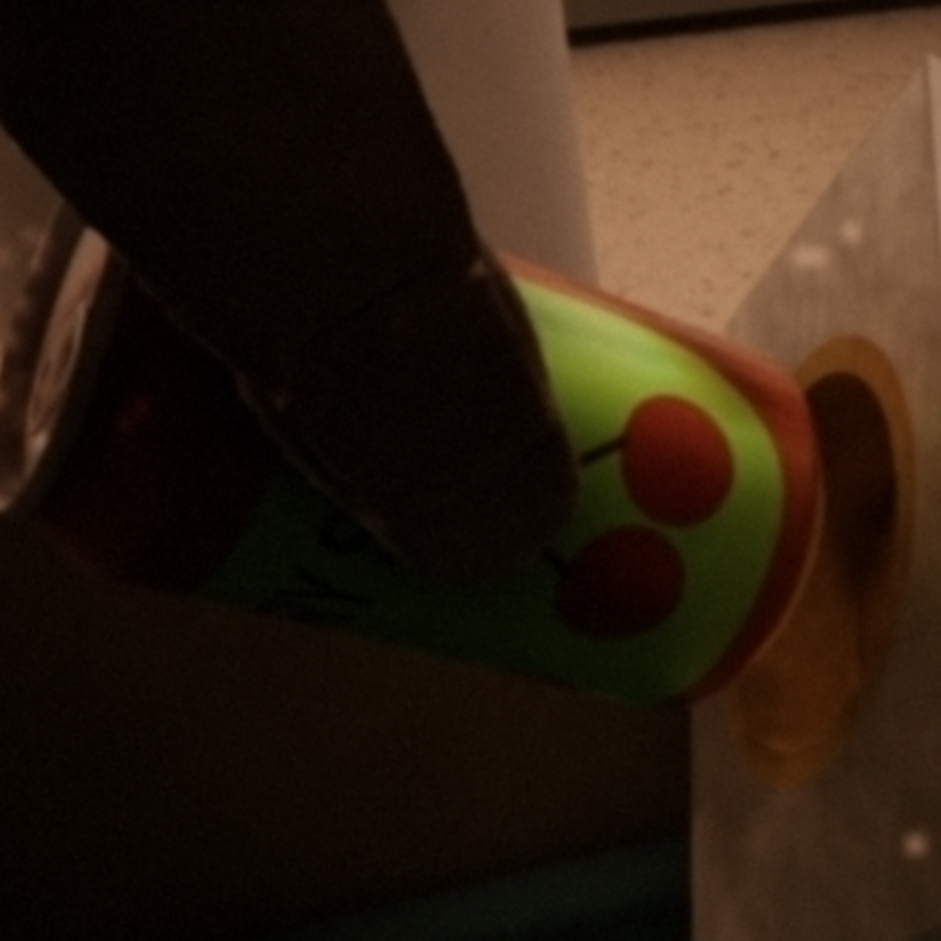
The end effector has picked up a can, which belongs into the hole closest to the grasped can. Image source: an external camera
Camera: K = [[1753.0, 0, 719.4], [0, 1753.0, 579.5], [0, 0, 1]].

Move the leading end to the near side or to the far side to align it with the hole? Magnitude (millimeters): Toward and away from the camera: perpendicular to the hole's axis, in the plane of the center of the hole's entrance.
Near side, 11 mm

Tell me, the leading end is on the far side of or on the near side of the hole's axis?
Far side

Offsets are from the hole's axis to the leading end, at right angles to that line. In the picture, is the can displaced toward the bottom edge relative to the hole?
No

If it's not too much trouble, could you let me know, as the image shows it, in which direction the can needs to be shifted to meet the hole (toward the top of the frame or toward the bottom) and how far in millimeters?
Toward the bottom of the frame, 1 mm

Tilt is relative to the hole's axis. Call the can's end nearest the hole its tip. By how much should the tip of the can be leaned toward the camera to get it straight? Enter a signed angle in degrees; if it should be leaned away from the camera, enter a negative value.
12°

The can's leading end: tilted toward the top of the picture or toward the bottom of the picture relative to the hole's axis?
Down

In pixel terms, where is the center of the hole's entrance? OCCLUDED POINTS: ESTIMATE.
(806, 560)

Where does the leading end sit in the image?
(740, 542)

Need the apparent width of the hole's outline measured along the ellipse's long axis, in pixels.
385 px

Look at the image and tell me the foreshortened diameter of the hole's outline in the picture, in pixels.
152 px

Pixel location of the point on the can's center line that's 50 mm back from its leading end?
(494, 466)

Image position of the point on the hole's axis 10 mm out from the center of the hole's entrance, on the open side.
(753, 551)

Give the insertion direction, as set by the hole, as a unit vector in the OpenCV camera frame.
[0.92, 0.15, 0.35]

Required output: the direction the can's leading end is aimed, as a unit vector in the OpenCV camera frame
[0.81, 0.24, 0.54]

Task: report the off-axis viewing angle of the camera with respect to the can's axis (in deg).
57 deg

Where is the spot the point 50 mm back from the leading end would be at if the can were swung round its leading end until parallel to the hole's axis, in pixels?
(467, 494)

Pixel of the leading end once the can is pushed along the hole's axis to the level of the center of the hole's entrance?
(783, 549)
